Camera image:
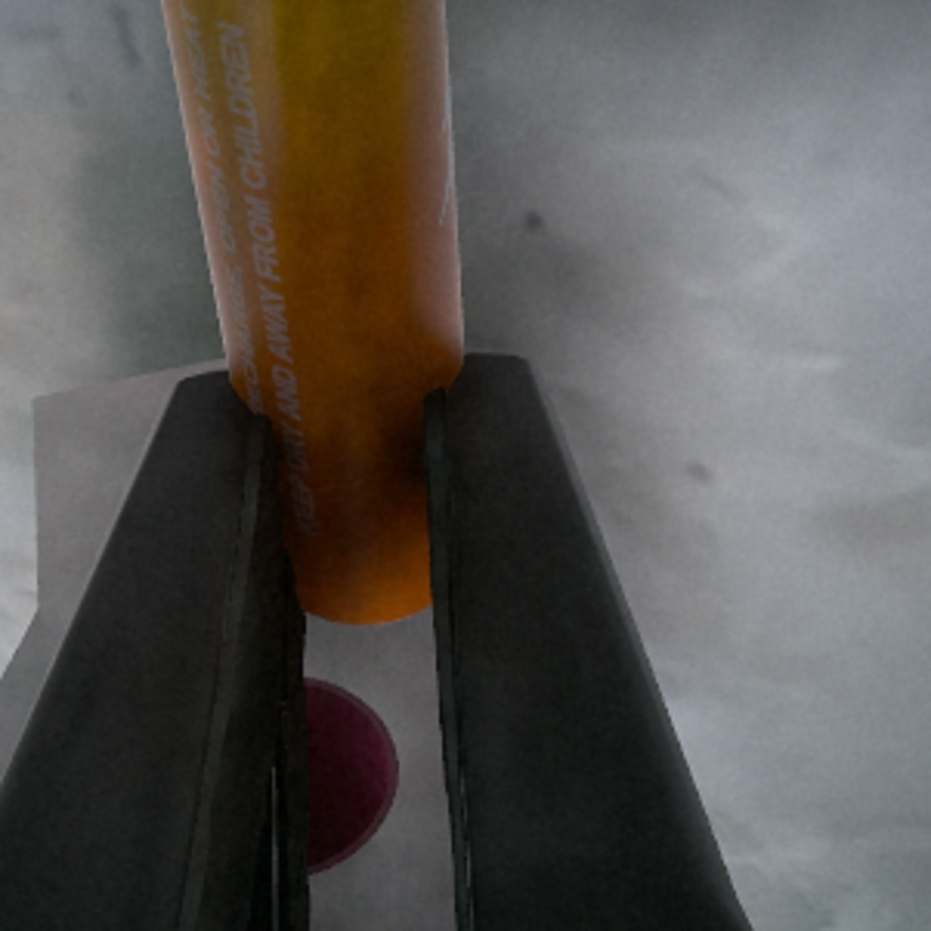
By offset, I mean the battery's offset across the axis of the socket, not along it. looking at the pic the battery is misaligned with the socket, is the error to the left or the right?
to the right
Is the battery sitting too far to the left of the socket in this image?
No
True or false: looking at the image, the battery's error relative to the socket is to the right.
True
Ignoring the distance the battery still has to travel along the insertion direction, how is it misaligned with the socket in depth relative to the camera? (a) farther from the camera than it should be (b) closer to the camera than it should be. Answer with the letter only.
a
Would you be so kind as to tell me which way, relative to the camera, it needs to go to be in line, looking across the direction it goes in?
Toward the camera
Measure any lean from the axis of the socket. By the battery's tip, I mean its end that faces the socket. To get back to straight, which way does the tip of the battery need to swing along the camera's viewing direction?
Toward the camera
